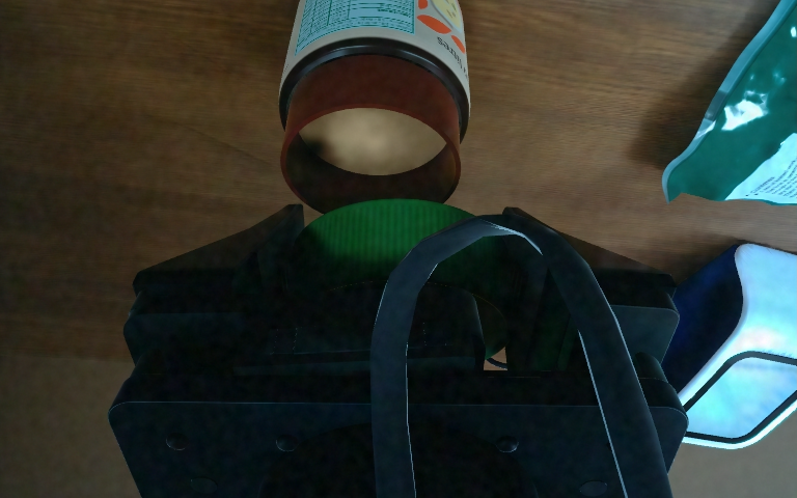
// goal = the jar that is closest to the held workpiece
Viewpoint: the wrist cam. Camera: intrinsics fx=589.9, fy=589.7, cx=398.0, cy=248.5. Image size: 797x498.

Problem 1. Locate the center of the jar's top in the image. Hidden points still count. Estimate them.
(370, 172)

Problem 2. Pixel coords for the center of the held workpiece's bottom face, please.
(400, 264)

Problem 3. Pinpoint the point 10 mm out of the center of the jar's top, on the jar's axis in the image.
(369, 195)

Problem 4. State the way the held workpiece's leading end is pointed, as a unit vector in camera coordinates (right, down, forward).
[0.02, -0.84, 0.55]

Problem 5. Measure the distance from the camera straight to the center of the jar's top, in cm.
19.6 cm

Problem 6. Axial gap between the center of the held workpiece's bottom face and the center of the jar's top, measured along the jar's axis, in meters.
0.0293 m

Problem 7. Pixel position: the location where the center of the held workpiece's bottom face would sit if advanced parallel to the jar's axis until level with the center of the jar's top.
(402, 192)

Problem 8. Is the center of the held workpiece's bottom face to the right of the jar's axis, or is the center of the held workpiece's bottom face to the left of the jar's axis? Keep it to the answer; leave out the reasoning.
right

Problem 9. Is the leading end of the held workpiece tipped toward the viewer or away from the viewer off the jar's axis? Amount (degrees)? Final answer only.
toward, 1°

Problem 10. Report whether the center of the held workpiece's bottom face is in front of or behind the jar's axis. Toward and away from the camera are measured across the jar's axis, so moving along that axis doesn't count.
behind

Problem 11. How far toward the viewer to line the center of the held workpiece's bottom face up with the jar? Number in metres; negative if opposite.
0.0099
